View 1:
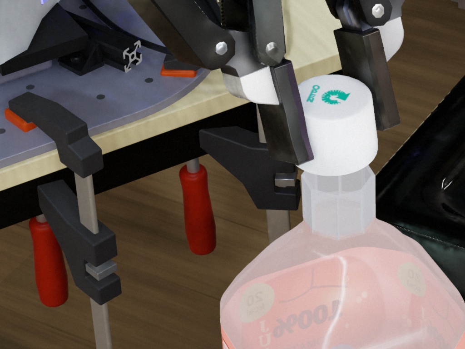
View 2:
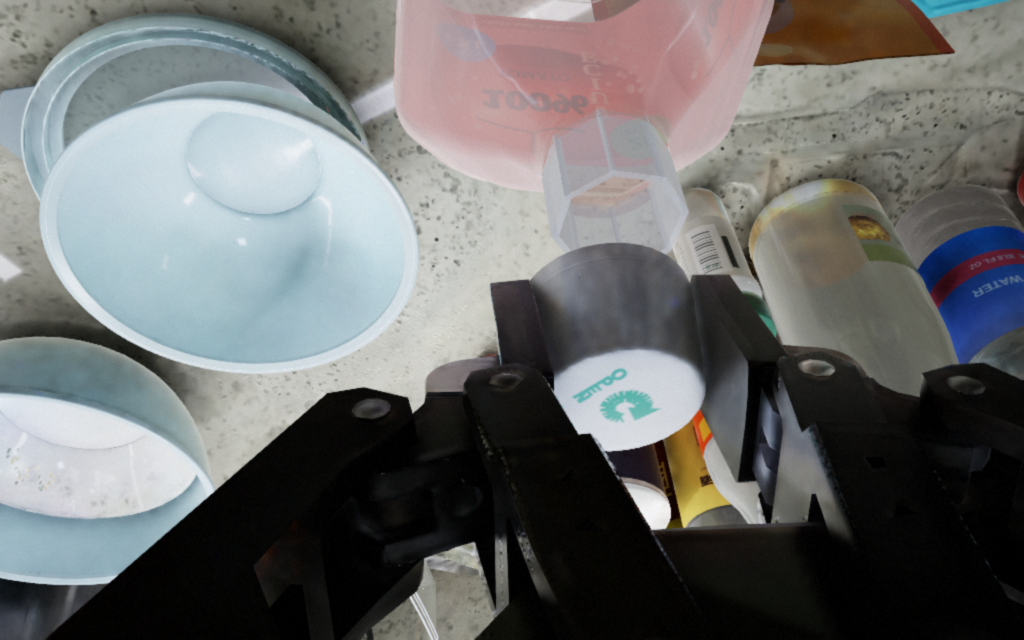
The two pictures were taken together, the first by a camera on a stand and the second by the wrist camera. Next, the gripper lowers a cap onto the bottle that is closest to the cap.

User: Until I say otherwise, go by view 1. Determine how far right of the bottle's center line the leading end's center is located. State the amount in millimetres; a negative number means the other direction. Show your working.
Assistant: Leading end at [332, 149], bottle at [338, 175]
Gap along the axis ≈ 17.2 mm
Pushed straight on, it lands at [333, 186]
Its miss has a component of 4.6 px left
Scale that way ≈ 2.7 px/mm
Offset = 4.6 / 2.7 = 1.7 mm
Answer: -1.7
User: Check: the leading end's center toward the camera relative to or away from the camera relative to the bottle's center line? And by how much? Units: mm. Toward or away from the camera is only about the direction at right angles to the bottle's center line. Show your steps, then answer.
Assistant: View 1: leading end at [332, 149], bottle at [338, 175]
View 2: leading end at [604, 305], bottle at [619, 224]
Let g be the gap along the axis, d the offset away from view 1's camera, and s the offset to the right in view 1
s ≈ -1.7 mm
In view 1 it looks 9.5 mm out along the axis: 0.8 g + 0.6 d = 9.5
In view 2 it looks 14.2 mm out along the axis: 0.67 g - 0.51 d + 0.54 s = 14.2
Solving: g = 17.2 mm, d = -7.1 mm
Answer: Toward, 7.1 mm
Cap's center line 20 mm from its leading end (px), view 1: [331, 104]
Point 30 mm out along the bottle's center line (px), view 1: [336, 108]
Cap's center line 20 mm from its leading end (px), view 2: [619, 388]
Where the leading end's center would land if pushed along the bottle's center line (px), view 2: [591, 245]
